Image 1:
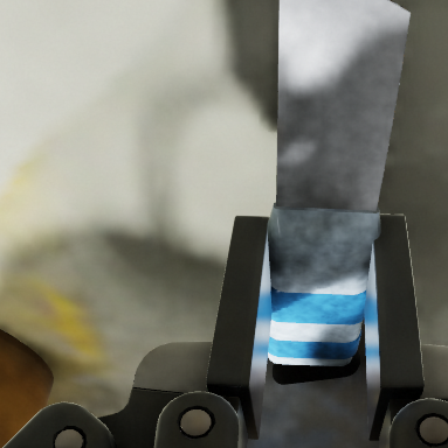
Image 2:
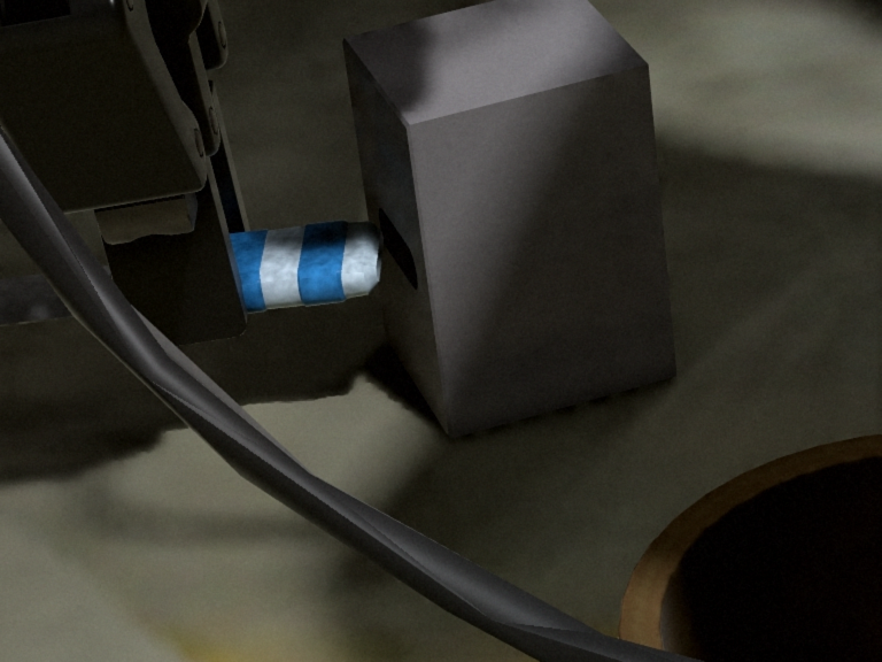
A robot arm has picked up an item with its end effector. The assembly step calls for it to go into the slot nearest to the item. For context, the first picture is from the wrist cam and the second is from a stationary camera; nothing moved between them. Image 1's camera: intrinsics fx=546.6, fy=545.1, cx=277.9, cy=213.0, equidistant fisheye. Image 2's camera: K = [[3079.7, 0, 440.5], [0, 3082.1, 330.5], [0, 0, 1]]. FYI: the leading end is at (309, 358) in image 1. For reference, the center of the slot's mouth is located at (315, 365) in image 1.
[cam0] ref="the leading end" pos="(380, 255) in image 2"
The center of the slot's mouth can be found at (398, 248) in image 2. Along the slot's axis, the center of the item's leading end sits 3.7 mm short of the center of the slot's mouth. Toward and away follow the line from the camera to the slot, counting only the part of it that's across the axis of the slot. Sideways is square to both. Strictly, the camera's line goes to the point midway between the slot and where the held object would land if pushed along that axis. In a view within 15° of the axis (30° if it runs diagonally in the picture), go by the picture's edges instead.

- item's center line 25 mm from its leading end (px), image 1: (316, 300)
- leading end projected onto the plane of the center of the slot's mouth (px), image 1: (313, 364)
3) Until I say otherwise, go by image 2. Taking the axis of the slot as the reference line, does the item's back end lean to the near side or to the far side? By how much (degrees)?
far side, 20°
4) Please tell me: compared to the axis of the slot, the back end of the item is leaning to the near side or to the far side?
far side
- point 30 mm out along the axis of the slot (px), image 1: (274, 305)
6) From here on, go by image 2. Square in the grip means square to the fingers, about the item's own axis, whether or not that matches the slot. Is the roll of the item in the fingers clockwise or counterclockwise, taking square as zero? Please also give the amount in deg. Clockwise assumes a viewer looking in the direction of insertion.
counterclockwise, 1°
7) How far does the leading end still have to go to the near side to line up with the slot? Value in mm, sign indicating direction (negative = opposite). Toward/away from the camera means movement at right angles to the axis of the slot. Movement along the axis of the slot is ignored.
-0.2
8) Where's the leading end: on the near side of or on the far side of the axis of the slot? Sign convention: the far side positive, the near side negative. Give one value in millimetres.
-0.2
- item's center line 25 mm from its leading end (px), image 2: (250, 271)
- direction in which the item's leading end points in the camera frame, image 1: [-0.01, 0.71, 0.71]
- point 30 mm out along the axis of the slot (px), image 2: (245, 288)
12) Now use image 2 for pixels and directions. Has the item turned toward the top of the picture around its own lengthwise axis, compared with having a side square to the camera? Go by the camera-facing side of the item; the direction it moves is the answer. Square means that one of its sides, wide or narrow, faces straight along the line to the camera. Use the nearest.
no
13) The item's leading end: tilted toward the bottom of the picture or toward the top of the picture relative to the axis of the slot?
down
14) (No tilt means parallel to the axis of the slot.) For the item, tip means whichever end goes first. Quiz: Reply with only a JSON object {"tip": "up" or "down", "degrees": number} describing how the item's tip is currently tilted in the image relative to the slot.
{"tip": "down", "degrees": 8}
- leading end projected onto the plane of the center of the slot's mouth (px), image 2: (398, 250)
